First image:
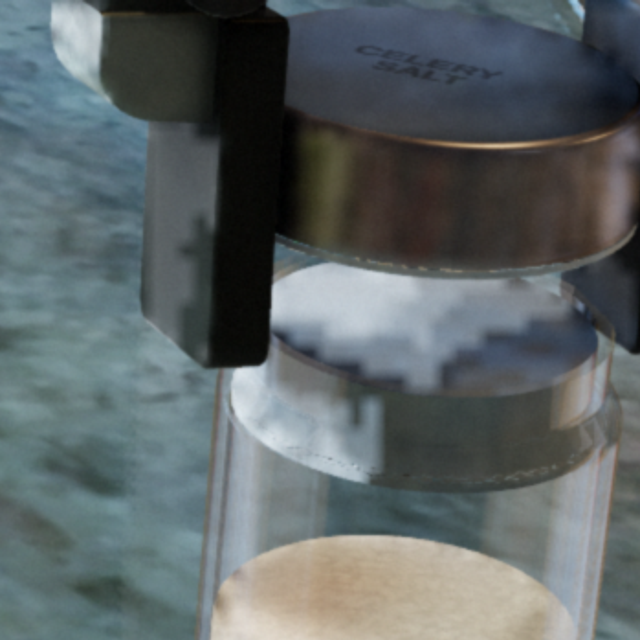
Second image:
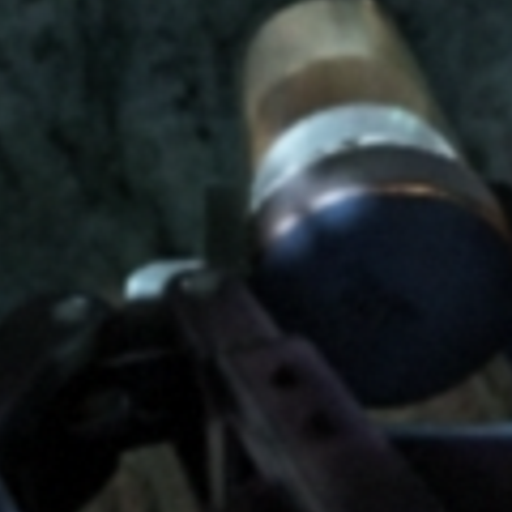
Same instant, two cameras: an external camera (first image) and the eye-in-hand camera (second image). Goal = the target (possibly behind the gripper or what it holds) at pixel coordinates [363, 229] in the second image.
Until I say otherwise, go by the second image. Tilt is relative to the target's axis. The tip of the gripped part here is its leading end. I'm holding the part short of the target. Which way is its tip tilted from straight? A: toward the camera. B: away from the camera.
B
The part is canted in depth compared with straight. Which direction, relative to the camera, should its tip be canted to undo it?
Toward the camera
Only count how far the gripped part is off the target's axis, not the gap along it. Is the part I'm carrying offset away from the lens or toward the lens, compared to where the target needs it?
It's offset toward the lens.
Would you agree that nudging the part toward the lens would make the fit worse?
Yes
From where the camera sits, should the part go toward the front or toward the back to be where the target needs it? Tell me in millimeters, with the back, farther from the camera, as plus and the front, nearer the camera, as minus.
+2.1 mm
